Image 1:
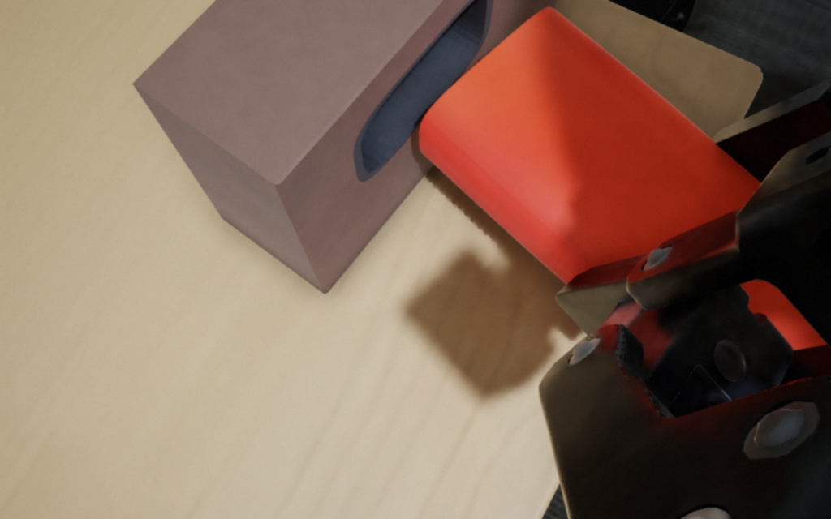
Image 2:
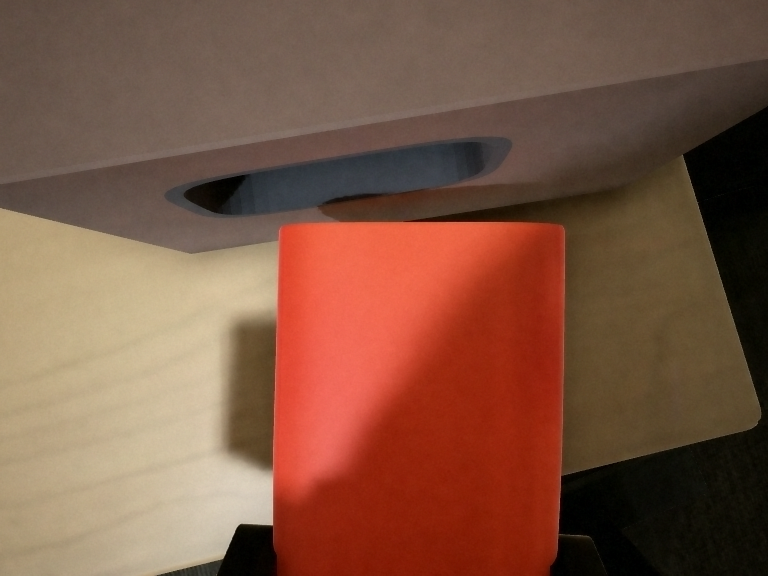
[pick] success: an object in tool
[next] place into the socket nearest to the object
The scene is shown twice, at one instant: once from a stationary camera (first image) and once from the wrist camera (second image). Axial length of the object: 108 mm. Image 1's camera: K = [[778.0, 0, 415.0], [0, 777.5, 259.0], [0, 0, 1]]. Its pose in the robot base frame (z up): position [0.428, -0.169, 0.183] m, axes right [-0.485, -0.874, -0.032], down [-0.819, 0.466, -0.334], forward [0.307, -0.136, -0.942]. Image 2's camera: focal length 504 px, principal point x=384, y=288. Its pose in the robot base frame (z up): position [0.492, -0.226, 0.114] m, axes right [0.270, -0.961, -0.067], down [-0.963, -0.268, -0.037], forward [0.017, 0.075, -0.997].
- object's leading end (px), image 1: x=484, y=79
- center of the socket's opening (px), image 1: x=426, y=85
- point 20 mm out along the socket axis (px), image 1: x=504, y=135
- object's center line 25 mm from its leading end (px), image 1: x=571, y=153
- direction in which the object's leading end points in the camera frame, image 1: [-0.69, -0.67, 0.26]
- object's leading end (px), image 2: x=418, y=230
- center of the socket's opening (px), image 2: x=342, y=183
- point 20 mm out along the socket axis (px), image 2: x=361, y=319
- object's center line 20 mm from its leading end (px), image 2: x=416, y=363
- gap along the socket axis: 8 mm
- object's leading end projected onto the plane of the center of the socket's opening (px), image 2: x=411, y=178
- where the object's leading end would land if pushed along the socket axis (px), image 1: x=454, y=60

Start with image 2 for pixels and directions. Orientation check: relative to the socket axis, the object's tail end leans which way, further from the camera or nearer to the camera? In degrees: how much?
further, 1 degree

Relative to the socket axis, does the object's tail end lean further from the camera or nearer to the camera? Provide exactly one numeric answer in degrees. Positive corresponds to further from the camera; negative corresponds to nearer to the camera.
1

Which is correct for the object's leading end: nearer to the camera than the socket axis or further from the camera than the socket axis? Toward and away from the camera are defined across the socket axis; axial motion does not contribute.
further

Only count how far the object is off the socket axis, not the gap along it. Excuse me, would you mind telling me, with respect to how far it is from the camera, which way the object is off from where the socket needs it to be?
Too far from the camera

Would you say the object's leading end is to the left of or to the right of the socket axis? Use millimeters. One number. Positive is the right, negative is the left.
10

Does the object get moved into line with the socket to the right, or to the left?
left

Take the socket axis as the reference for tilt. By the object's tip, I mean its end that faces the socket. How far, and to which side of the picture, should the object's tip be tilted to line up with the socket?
9° to the left

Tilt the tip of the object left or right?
Left

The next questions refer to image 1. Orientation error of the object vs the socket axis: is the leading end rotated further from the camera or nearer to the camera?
further

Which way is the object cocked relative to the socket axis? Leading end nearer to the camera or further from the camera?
further
